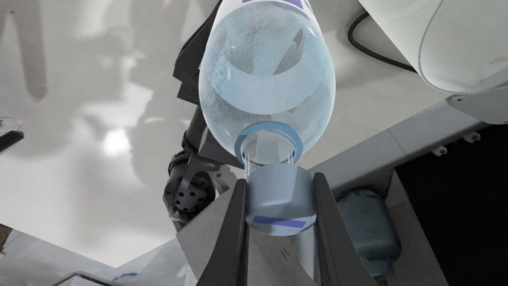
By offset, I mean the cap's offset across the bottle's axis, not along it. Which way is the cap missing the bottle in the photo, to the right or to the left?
It's missing it to the right.
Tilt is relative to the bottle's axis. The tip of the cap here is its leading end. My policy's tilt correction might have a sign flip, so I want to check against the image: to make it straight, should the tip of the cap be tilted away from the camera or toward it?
The tip should be tilted away from the camera.
